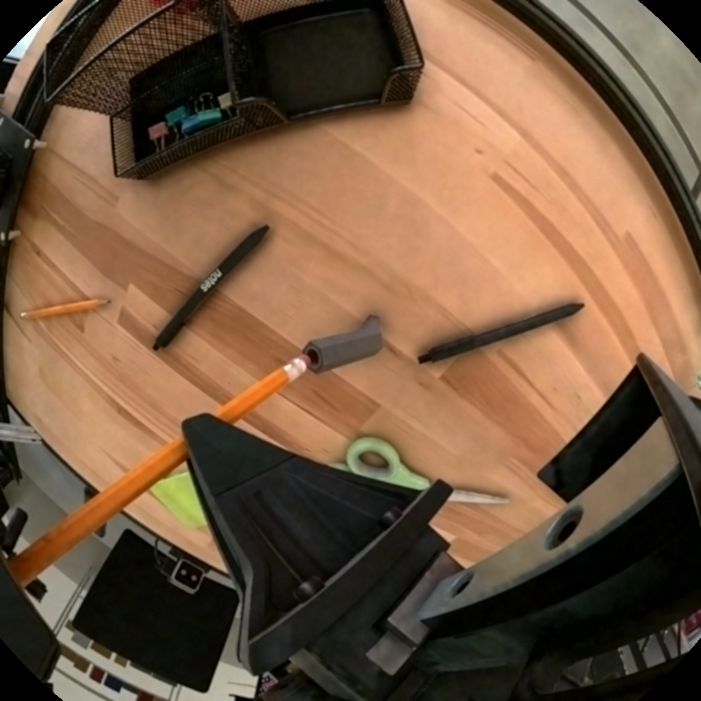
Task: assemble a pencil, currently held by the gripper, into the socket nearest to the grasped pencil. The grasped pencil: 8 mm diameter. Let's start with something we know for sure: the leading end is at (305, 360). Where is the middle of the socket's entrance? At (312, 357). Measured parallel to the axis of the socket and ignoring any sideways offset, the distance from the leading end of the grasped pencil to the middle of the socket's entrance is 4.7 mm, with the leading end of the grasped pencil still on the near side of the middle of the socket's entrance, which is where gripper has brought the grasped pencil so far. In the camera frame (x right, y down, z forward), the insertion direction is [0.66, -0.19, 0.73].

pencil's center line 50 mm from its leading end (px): (230, 413)
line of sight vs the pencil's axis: 43 degrees
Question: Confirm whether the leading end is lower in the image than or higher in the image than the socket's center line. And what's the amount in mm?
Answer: 0 mm
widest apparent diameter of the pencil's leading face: 14 px
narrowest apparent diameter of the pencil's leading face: 10 px
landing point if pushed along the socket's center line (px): (313, 358)
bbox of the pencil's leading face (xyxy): [300, 354, 311, 366]
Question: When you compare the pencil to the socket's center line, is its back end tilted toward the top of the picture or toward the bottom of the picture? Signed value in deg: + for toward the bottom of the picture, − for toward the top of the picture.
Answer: +13
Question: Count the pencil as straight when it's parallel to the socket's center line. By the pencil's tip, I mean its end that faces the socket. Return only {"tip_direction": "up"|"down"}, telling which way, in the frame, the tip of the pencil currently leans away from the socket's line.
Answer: {"tip_direction": "up"}
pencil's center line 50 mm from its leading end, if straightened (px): (209, 387)
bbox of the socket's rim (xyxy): [306, 348, 319, 366]
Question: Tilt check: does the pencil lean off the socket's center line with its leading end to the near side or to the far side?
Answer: far side
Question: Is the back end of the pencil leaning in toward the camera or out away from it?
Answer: toward
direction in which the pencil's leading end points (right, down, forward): [0.45, -0.37, 0.81]
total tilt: 17 degrees
